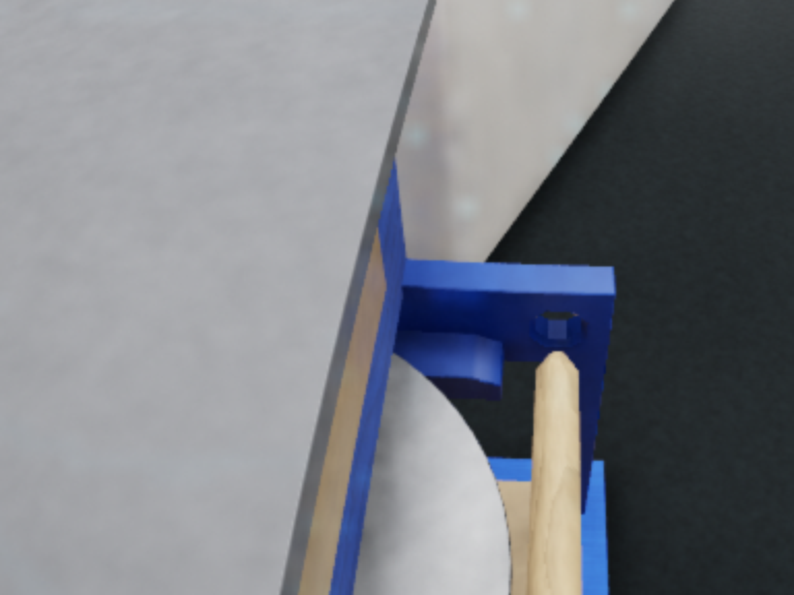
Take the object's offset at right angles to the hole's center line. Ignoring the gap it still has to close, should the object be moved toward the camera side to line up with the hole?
No
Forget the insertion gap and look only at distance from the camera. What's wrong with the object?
Too close to the camera.
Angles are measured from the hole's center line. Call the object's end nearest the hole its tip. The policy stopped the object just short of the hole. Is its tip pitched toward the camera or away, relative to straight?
Its tip is pitched away from the camera.
